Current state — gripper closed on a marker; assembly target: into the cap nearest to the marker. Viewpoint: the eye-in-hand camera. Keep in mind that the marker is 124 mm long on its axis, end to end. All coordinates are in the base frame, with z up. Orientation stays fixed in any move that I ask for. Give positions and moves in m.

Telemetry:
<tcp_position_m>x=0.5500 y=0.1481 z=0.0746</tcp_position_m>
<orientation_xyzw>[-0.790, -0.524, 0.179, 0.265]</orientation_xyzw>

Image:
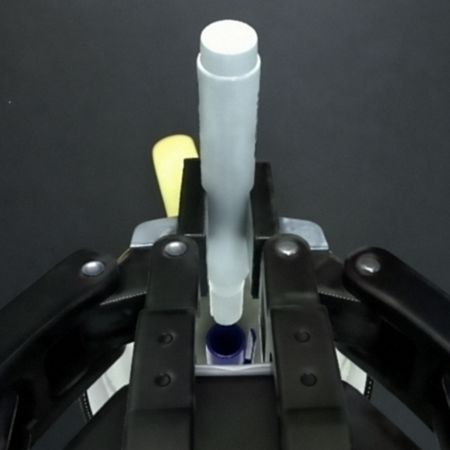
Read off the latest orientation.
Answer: [-0.790, -0.524, 0.179, 0.265]
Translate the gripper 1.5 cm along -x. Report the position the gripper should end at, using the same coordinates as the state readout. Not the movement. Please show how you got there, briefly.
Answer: Now at x=0.5500 y=0.1481 z=0.0746
Move by x=-0.0150 y=0.0000 z=0.0000
x: 0.5500 - 0.0150 = 0.5350
y: 0.1481 + 0.0000 = 0.1481
z: 0.0746 + 0.0000 = 0.0746
Final answer: x=0.5350 y=0.1481 z=0.0746
